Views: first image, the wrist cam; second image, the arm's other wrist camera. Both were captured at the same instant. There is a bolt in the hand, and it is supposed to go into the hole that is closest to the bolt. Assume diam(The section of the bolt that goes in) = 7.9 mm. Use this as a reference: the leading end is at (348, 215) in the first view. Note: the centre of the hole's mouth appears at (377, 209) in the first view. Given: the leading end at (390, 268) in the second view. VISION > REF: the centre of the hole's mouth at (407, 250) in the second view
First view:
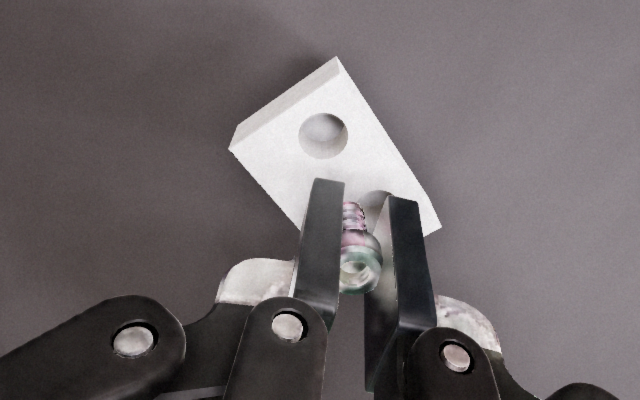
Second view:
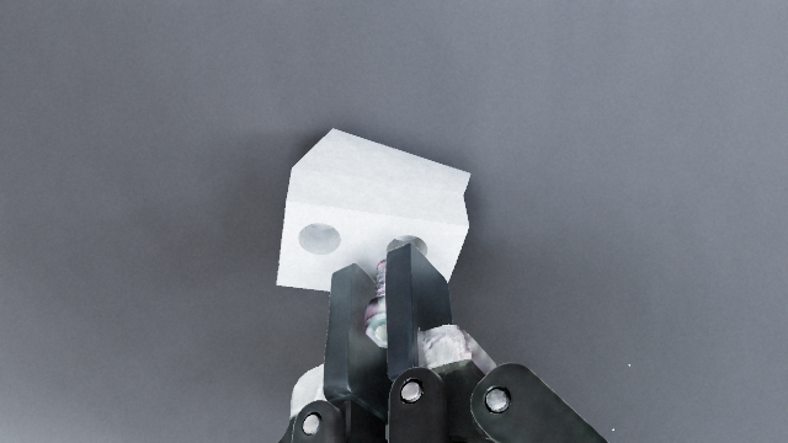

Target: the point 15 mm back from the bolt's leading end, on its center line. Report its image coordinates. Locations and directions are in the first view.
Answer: (352, 249)
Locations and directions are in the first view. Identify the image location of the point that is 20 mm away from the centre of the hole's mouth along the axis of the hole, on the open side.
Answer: (389, 260)
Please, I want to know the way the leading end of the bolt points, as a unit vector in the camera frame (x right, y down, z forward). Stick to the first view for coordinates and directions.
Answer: [0.01, -0.48, 0.88]
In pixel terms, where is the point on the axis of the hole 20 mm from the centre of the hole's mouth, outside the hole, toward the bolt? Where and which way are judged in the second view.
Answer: (411, 304)
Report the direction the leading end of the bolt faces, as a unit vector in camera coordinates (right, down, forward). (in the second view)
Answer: [0.02, -0.63, 0.78]
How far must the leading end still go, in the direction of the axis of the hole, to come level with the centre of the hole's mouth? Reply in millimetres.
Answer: 1.0 mm
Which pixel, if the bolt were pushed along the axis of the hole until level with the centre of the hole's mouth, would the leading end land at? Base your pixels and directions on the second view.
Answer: (390, 266)
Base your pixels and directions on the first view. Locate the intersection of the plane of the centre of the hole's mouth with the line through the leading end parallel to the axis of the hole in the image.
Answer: (348, 212)
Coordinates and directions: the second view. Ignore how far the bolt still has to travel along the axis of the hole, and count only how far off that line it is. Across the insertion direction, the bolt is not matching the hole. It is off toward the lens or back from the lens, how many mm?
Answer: Back from the lens, 5.4 mm.
